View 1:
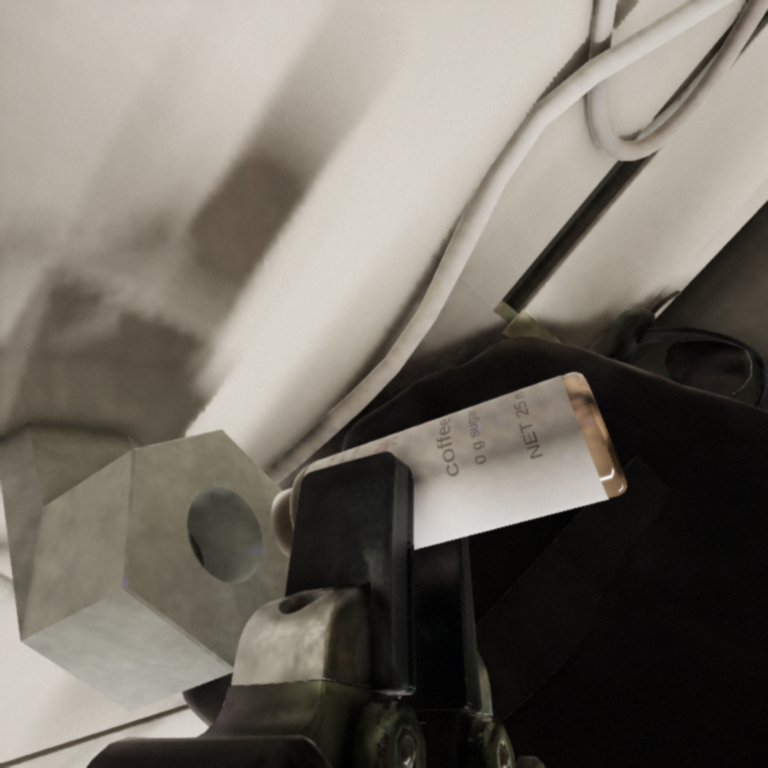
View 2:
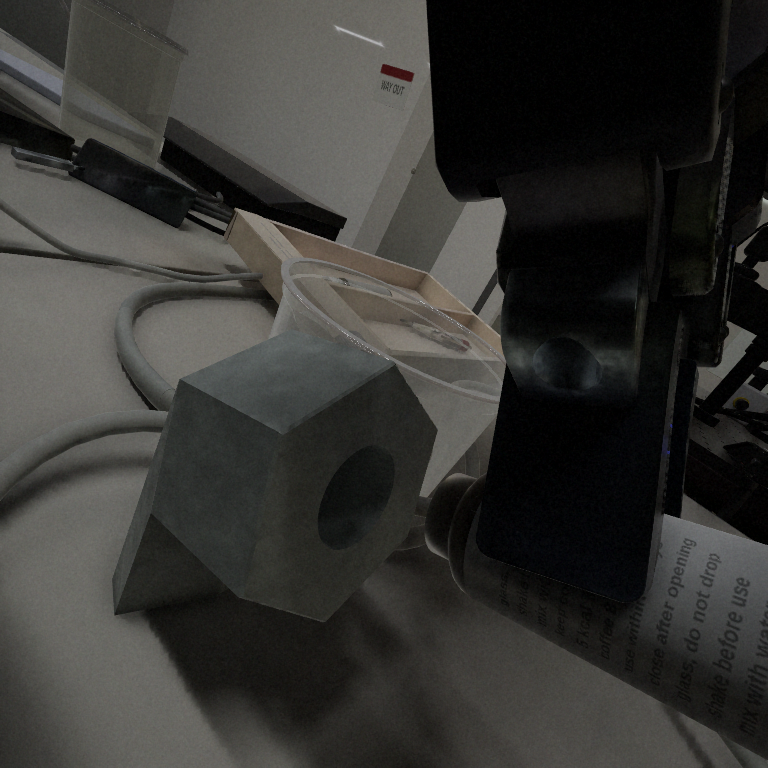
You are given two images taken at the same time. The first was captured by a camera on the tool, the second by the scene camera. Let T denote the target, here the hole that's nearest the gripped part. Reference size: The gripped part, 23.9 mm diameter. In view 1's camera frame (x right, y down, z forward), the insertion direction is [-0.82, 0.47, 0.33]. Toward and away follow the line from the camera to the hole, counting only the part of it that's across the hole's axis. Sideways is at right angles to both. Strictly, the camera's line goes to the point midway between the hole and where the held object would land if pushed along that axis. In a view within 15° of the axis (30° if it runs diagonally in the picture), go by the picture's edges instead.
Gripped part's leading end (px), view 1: (293, 524)
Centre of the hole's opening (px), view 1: (227, 533)
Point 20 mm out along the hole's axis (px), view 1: (287, 502)
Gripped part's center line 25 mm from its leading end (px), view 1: (388, 495)
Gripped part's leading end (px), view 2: (449, 513)
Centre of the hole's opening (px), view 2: (359, 497)
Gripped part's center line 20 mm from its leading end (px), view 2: (550, 555)
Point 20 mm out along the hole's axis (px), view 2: (433, 540)
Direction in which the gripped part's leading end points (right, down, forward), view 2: [-0.73, -0.16, 0.66]
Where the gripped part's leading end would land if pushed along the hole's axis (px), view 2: (368, 470)
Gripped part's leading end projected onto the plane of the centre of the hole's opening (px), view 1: (226, 557)
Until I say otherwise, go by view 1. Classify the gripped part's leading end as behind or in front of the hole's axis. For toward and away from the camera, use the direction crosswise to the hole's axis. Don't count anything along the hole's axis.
In front
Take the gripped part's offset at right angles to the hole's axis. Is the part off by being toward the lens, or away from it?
Toward the lens, 4 mm.
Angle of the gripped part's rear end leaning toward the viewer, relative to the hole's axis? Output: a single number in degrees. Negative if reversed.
-1
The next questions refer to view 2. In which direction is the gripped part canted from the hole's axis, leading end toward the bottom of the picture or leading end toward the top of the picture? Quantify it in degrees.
4° down
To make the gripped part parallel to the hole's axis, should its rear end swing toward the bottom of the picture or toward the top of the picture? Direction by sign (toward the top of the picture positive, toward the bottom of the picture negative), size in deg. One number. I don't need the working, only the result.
-4
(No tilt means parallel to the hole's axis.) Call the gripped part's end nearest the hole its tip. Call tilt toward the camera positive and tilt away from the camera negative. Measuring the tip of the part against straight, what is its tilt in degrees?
-7°
